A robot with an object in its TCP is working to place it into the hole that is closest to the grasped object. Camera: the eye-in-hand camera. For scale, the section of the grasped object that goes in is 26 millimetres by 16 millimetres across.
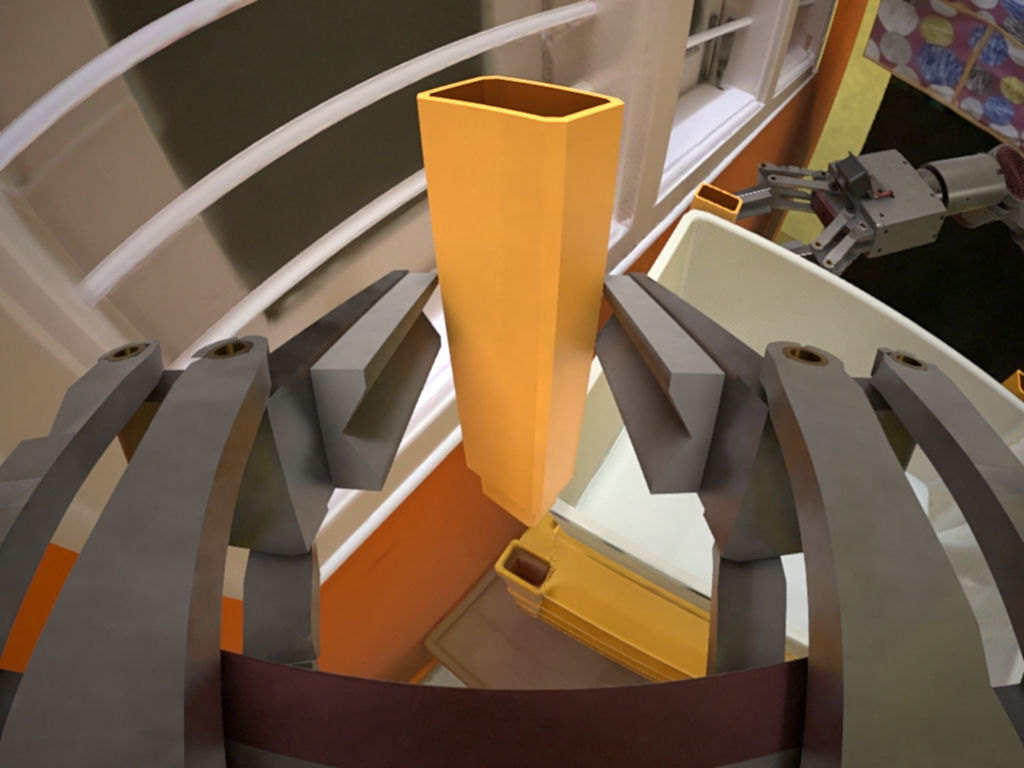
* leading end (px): [518, 495]
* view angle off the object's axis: 28°
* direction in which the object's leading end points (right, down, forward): [0.01, 0.67, 0.75]

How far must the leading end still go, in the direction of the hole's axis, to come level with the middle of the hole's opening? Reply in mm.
Can't tell exactly when looking along the axis: about 130 to 164 mm. A side view would help.
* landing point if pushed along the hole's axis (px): [525, 556]
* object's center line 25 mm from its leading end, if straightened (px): [516, 474]

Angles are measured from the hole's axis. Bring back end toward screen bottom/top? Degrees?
Toward screen bottom, 12°

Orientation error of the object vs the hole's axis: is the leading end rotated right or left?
left

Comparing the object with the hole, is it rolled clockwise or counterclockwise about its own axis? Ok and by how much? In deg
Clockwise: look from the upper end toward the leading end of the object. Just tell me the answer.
7° clockwise

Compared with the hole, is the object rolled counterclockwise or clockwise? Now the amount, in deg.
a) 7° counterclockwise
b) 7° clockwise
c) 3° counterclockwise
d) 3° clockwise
b

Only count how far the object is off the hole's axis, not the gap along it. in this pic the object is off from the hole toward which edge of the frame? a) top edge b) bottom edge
a

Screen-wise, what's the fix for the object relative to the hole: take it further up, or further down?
Take it further down on the screen.
